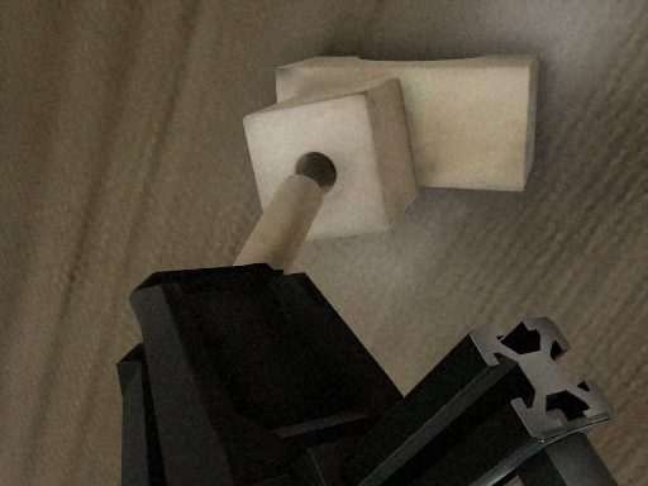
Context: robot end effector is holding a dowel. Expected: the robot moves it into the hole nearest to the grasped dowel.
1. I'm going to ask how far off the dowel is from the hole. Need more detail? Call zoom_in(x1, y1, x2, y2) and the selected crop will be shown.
zoom_in(190, 110, 370, 290)
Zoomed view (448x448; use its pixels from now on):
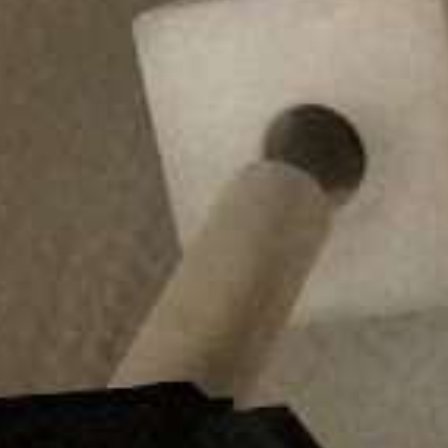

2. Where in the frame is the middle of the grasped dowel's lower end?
[278, 206]

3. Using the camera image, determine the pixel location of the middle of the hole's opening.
[312, 159]

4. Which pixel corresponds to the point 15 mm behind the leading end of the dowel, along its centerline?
[223, 313]

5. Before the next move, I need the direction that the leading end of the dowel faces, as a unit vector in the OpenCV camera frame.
[0.25, -0.59, 0.77]

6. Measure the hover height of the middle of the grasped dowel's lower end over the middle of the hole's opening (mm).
10.6 mm

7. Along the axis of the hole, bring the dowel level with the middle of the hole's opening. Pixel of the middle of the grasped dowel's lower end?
[324, 173]

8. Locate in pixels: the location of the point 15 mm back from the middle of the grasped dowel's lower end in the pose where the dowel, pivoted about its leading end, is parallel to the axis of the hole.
[202, 260]

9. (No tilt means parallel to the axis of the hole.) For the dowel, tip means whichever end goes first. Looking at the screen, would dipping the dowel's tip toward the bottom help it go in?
Yes

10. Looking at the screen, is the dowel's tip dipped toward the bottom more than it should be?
No

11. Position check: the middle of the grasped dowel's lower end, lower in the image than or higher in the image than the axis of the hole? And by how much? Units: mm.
lower, 1.2 mm

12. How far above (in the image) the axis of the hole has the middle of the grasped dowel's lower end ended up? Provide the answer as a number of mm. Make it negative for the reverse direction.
-1.2

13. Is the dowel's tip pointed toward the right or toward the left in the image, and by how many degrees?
Toward the left, 4.8°

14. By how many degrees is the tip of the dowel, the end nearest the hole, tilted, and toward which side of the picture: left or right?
4.8° to the left
